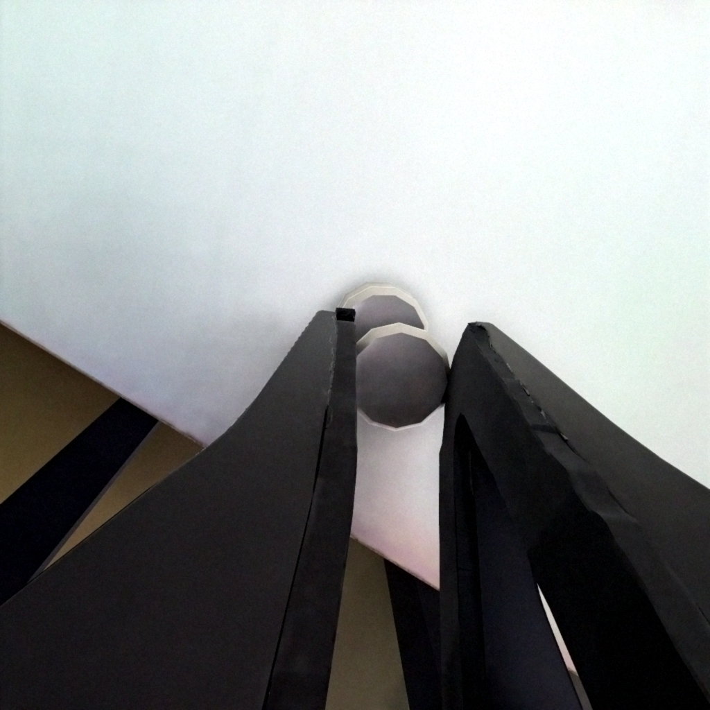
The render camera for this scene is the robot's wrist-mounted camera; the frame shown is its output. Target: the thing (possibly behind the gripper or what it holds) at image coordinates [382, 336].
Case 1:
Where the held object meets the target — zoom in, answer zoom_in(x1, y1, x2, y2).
zoom_in(290, 250, 550, 510)
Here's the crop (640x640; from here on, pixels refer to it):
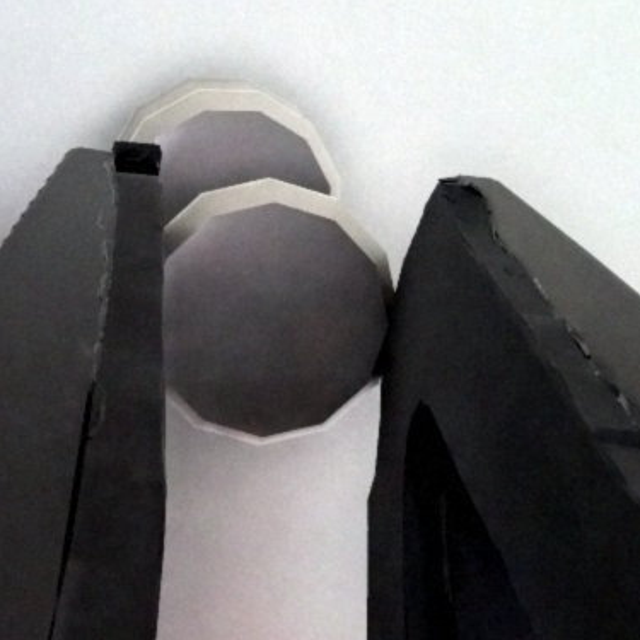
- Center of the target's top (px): (228, 211)
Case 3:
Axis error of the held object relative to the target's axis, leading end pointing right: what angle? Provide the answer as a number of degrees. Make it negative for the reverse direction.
1
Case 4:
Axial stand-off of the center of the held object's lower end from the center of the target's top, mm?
Unclear when looking along the axis: about 5 to 16 mm. A look from the side would help.
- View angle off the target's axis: 14°
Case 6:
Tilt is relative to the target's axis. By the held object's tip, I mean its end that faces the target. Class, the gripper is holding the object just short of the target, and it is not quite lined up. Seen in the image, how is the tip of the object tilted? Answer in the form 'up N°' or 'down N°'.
down 4°
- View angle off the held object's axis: 14°
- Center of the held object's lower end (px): (261, 305)
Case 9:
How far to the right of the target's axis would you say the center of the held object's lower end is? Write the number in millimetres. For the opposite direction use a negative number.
1.2
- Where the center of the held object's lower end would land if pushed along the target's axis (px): (245, 268)
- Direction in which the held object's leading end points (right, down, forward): [-0.03, -0.18, 0.98]
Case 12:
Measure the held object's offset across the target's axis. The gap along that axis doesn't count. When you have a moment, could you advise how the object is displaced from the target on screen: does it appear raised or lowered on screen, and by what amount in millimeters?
Lowered, 4.0 mm
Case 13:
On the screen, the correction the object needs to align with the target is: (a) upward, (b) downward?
(a) upward
